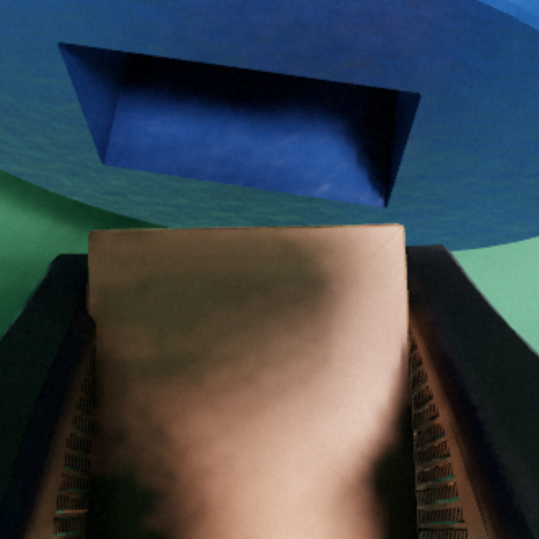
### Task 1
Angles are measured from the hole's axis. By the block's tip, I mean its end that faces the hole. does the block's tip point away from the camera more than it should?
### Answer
no

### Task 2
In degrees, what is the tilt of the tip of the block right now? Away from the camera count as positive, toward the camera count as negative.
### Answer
-15°

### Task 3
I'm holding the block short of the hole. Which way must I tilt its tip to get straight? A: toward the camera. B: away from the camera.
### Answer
B

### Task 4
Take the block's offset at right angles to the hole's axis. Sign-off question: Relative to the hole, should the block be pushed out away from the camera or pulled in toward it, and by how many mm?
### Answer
In toward the camera, 1.6 mm

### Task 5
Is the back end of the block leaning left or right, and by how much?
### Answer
Right, 11°

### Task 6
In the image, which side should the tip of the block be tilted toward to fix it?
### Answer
Right

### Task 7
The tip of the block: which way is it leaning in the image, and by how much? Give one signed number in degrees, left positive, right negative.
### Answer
11°

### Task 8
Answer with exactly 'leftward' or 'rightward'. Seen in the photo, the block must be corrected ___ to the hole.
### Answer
leftward

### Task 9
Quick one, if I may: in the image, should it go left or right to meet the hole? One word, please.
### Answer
left

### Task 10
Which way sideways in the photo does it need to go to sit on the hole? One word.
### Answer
left
